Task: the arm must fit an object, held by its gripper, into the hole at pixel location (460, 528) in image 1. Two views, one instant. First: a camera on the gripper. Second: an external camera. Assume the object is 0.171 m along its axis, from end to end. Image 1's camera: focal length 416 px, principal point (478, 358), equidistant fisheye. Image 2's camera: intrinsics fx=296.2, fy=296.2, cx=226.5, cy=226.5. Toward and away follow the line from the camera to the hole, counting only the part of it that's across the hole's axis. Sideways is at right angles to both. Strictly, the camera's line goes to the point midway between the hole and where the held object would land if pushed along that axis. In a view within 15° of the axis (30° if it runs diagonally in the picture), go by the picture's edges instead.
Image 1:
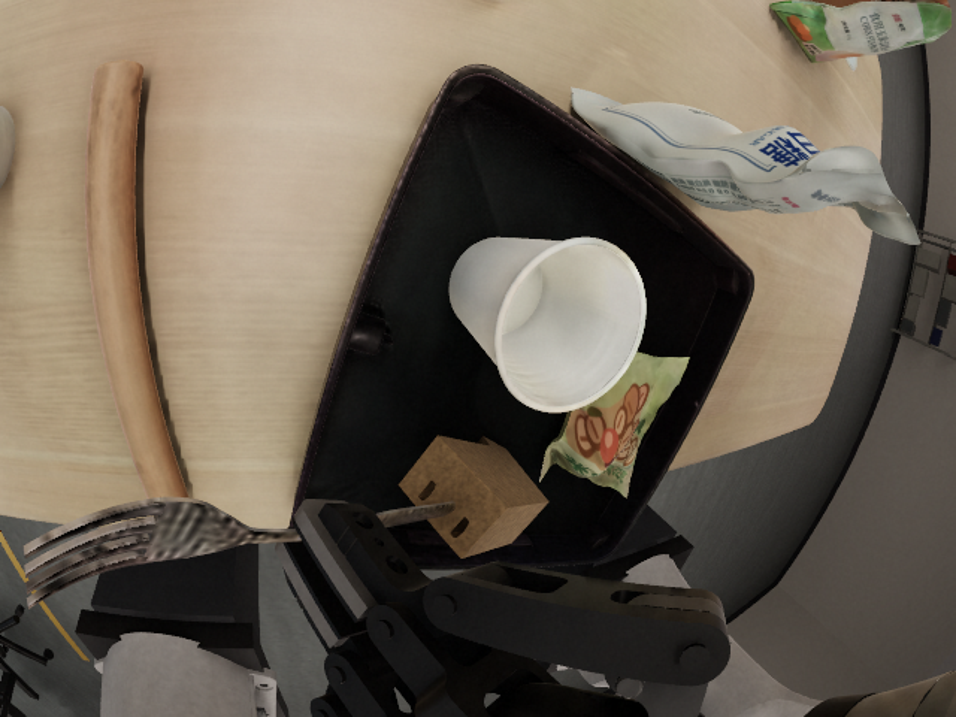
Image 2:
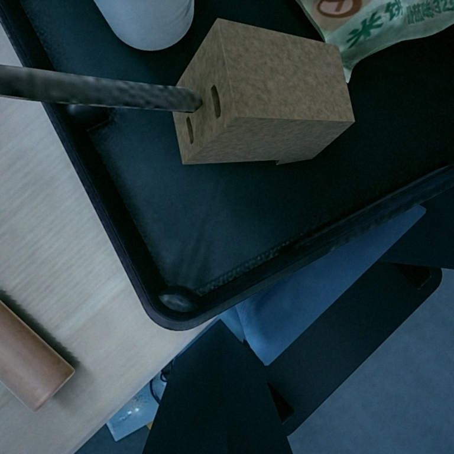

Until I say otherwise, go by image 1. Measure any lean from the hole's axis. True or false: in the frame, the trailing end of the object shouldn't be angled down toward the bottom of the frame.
True
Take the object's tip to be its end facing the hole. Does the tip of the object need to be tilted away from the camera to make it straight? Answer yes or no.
no
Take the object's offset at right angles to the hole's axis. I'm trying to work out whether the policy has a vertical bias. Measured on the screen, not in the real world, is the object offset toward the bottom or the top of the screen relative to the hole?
Top
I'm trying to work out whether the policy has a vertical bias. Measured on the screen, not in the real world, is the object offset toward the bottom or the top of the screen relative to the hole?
Top
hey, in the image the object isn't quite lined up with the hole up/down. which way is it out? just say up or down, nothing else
up
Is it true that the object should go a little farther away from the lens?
No
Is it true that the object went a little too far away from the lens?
Yes
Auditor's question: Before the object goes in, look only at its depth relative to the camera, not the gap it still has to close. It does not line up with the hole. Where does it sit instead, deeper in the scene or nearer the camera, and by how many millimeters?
Deeper in the scene, 2 mm
